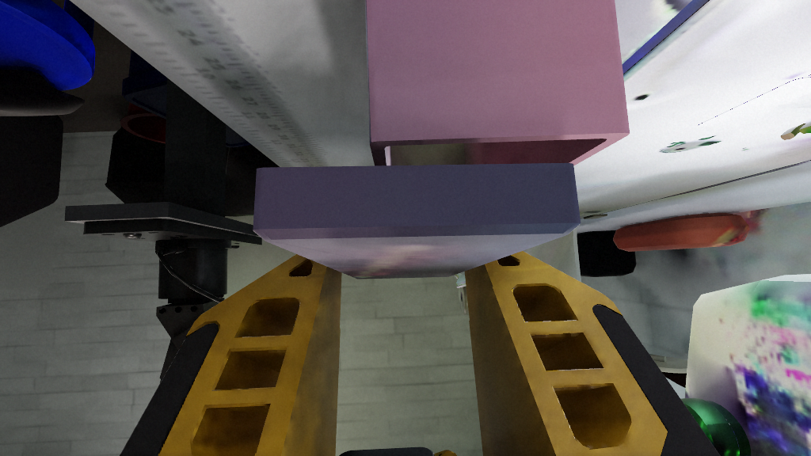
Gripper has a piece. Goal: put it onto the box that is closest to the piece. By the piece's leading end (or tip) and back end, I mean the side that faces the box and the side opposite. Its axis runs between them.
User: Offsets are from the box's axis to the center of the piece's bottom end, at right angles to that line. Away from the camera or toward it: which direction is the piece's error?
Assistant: Toward the camera.
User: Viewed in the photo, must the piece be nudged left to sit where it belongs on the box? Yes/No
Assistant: No
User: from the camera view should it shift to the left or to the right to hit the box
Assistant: to the right
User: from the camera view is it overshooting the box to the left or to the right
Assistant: to the left
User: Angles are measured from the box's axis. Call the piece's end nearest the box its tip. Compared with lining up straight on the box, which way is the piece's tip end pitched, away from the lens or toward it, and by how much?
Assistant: Away from the lens, 5°
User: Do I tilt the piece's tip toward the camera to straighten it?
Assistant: Yes.
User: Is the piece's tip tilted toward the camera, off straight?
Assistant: No.
